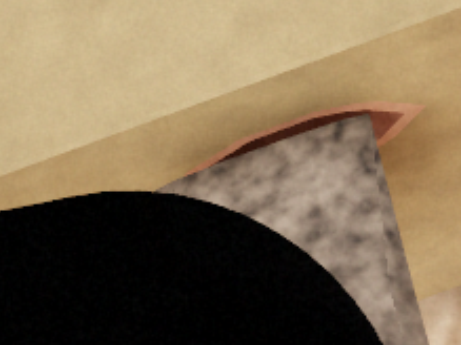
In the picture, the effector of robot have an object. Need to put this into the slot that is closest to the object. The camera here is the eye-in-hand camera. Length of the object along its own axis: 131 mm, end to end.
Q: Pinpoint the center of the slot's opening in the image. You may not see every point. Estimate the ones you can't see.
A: (294, 154)
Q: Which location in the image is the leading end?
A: (261, 151)
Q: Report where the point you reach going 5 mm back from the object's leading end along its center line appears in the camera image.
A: (272, 192)
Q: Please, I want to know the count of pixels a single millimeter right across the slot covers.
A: 9.2
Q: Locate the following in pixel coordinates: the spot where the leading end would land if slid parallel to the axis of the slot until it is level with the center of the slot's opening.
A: (257, 137)
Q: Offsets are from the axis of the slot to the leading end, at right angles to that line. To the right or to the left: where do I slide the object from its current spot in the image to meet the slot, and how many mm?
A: To the right, 3.3 mm
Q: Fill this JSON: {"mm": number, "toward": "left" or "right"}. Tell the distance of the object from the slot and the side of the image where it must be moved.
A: {"mm": 3.3, "toward": "right"}
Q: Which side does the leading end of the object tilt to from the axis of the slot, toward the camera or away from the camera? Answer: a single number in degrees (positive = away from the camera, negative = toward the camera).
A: +2
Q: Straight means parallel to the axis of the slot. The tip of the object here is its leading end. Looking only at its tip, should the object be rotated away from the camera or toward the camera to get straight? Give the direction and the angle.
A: Toward the camera, 2°
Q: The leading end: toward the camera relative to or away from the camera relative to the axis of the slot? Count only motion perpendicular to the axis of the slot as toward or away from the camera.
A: toward
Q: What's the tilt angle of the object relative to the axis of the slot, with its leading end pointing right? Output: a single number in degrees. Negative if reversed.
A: +1
